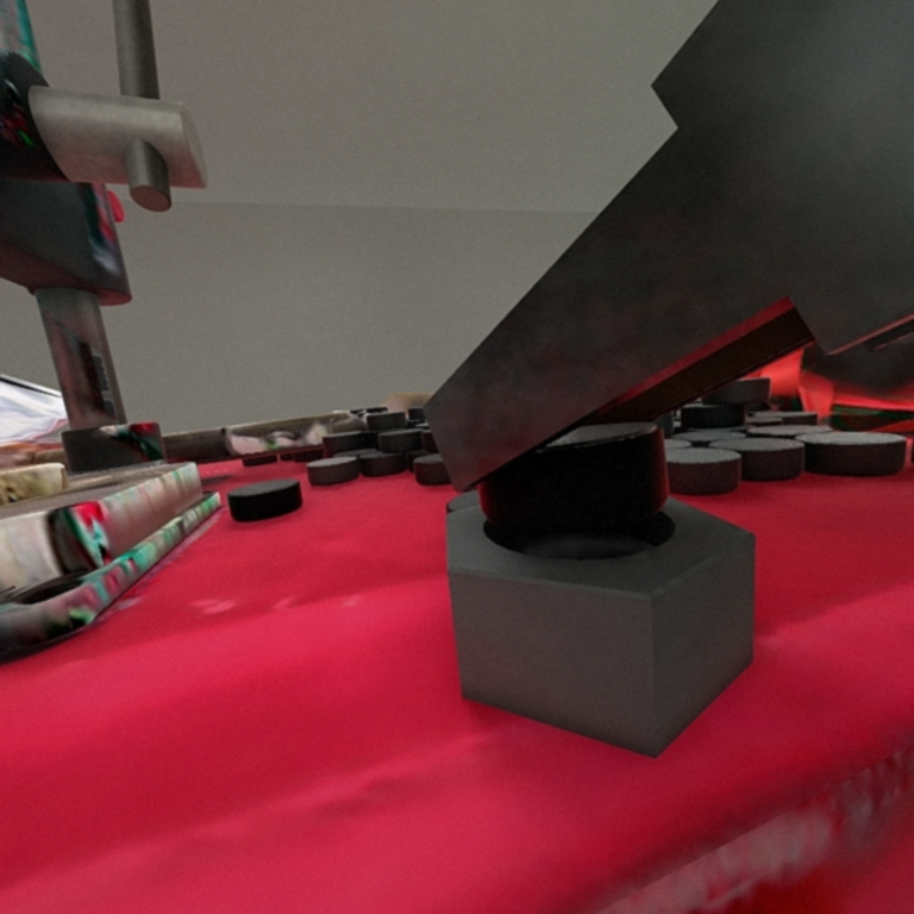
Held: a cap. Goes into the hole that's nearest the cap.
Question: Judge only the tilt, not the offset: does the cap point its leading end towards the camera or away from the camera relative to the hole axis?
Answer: towards
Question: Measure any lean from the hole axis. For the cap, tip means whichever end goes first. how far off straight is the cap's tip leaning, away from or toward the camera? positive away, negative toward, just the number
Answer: -2°
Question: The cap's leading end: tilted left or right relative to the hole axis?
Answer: right
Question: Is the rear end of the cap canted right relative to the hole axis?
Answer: no
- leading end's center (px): (570, 505)
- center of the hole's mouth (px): (572, 521)
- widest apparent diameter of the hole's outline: 191 px
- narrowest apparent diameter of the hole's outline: 63 px
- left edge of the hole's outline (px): (484, 522)
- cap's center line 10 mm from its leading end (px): (563, 455)
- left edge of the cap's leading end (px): (485, 512)
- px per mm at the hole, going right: 5.3
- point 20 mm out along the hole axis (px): (566, 420)
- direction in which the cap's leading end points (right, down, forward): [0.16, 0.98, 0.10]
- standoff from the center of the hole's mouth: 3 mm
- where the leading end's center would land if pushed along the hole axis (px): (571, 521)
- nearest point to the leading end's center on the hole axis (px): (571, 505)
